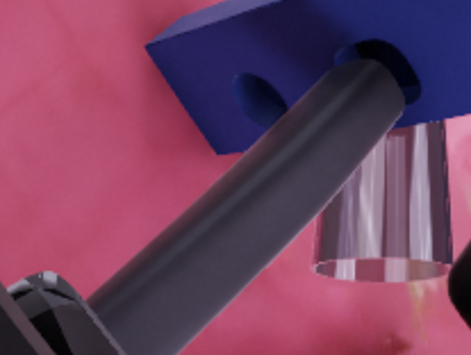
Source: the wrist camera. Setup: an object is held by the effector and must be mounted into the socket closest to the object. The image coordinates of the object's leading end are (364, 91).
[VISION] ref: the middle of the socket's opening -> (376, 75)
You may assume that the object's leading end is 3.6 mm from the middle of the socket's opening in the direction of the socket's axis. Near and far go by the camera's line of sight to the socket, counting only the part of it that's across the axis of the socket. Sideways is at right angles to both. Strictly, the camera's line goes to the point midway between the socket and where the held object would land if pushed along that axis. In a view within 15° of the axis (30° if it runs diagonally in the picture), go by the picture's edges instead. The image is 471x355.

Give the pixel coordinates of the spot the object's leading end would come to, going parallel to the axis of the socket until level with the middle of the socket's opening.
(371, 84)

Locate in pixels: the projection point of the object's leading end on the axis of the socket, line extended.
(370, 83)

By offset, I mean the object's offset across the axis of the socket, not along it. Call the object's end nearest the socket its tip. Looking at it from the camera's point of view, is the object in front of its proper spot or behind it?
behind

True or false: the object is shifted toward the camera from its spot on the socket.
False

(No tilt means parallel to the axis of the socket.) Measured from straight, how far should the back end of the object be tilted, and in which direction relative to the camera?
8.1°, away from the camera

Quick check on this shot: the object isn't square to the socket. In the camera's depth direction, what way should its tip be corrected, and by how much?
Toward the camera, 8.1°

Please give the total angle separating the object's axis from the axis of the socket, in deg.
8.1 degrees
